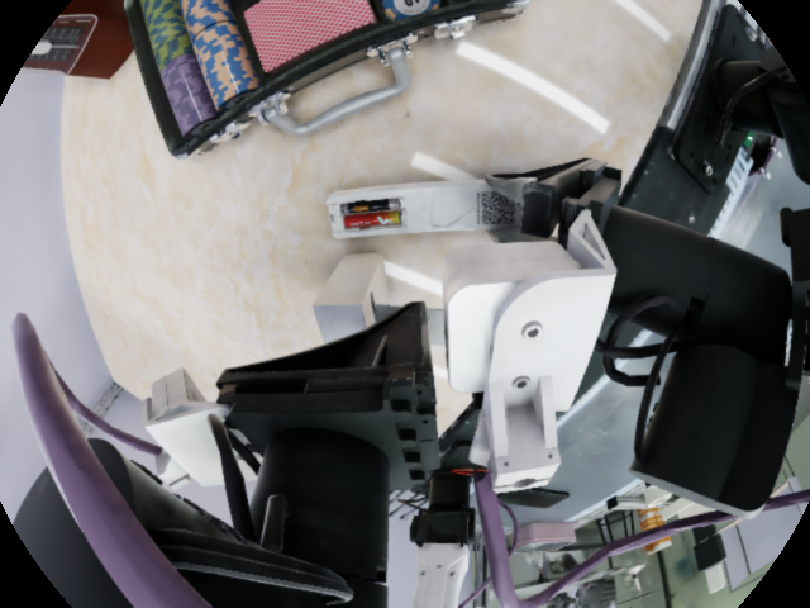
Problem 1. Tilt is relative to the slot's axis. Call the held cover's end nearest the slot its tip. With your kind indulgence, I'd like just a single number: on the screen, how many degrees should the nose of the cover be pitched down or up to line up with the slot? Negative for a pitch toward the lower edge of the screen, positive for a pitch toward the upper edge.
-6°
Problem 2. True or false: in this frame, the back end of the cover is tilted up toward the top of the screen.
False
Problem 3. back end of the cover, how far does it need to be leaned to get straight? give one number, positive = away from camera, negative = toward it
+11°
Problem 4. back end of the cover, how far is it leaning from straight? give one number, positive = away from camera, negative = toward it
-11°
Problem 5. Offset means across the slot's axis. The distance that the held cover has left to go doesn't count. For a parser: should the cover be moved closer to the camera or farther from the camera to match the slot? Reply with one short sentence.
It should be moved farther from the camera.
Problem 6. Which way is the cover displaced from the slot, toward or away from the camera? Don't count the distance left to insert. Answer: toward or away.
toward
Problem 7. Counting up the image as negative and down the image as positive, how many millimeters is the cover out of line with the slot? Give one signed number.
+9.1 mm
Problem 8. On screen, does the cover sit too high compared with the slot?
No
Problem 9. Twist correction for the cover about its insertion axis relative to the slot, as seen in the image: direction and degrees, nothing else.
counterclockwise 21°
